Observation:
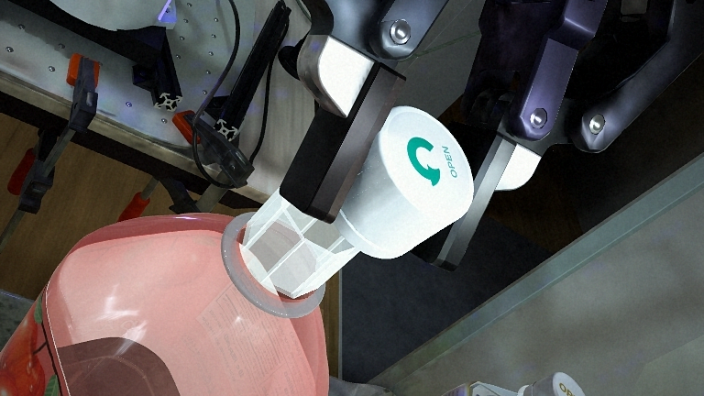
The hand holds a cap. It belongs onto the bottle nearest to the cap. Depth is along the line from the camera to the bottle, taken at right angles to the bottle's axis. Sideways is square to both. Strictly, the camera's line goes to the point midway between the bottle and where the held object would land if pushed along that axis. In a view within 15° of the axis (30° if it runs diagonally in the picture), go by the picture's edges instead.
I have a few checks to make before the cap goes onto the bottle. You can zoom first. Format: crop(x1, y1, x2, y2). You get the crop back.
crop(210, 100, 460, 350)
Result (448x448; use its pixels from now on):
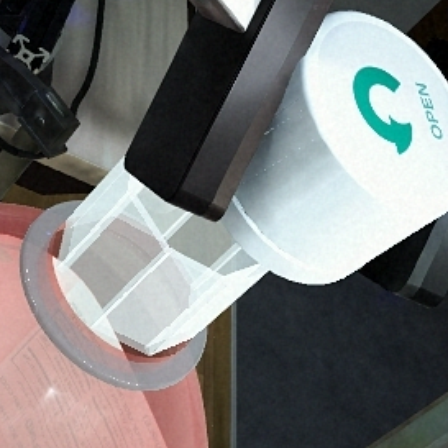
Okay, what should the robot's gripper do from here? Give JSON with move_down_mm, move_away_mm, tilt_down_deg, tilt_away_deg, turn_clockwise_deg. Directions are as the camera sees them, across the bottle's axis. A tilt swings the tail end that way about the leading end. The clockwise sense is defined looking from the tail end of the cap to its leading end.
{"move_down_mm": -5.8, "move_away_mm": -7.0, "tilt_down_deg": -5, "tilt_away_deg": 9, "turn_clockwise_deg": 0}
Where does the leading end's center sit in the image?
(286,183)
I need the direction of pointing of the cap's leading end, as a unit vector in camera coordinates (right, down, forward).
[-0.59, 0.44, 0.68]
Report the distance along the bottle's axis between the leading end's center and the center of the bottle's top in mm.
8 mm
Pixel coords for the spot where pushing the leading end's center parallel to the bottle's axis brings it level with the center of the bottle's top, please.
(251,215)
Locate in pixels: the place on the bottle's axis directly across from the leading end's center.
(238,172)
